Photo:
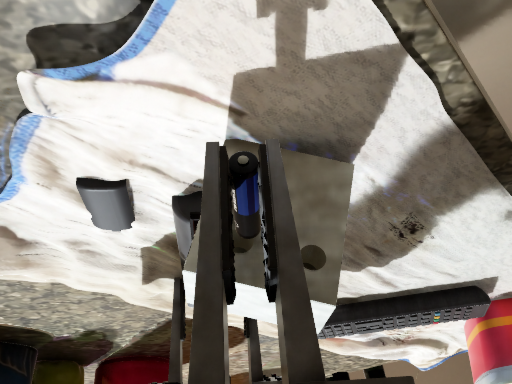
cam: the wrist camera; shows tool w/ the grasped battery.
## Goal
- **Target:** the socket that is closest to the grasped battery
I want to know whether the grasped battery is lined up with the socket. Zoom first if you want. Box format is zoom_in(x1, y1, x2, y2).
zoom_in(180, 160, 300, 280)
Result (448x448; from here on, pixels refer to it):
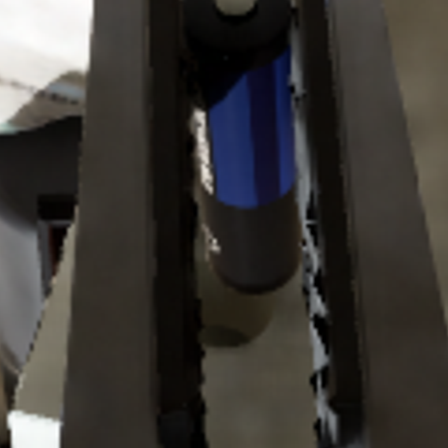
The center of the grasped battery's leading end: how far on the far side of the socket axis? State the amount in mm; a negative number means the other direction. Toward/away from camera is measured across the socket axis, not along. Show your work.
Leading end at x=255, y=258, socket at x=223, y=301
Gap along the axis ≈ 6.9 mm
Pushed straight in, it lands at x=251, y=287
Its miss has a component of 17.1 px farther from the camera
Scale that way ≈ 8.07 px/mm
Offset = 17.1 / 8.07 = 2.1 mm
Final answer: 2.1
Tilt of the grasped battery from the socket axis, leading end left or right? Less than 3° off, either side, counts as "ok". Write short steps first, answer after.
Leading end at x=255, y=258
30 mm back along its center line: x=242, y=93
If it were straight, that would be at x=275, y=109
The difference has a component of 34.3 px left
At about 10.59 px/mm, that's 34.3 / 10.59 = 3.2 mm
Its tail end leans asin(3.2 / 30) = 6° that way, so its leading end points right
Final answer: Right
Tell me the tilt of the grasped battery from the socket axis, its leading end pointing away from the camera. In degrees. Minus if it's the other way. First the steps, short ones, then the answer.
Leading end at x=255, y=258
30 mm back along its center line: x=242, y=93
If it were straight, that would be at x=275, y=109
The difference has a component of 13.5 px farther from the camera
At about 8.89 px/mm, that's 13.5 / 8.89 = 1.5 mm
Its tail end leans asin(1.5 / 30) = 3° that way, so its leading end points closer to the camera
Final answer: -3
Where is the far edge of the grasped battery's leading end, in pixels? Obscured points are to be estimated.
x=260, y=217
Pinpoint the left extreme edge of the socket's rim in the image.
x=172, y=294
